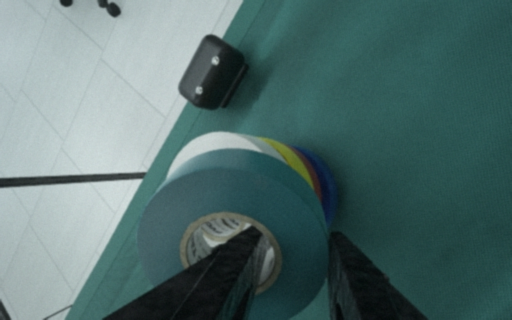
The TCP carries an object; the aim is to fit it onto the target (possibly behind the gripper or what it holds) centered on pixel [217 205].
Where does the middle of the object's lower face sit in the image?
[238, 228]

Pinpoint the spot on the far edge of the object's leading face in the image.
[168, 254]

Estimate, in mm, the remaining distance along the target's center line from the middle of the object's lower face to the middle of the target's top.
24 mm

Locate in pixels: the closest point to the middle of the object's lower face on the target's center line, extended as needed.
[186, 212]

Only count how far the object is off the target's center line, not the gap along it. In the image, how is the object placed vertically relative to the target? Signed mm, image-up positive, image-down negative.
-12 mm

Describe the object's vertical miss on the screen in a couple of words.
Too far down

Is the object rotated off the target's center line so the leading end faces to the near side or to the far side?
Far side

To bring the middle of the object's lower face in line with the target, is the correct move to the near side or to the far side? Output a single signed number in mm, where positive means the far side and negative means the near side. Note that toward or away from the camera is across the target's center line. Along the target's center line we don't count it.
25

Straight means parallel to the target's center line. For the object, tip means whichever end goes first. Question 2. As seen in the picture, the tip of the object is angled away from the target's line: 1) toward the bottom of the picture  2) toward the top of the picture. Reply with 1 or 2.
2

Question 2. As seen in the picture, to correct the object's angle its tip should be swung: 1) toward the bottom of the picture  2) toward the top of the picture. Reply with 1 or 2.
1
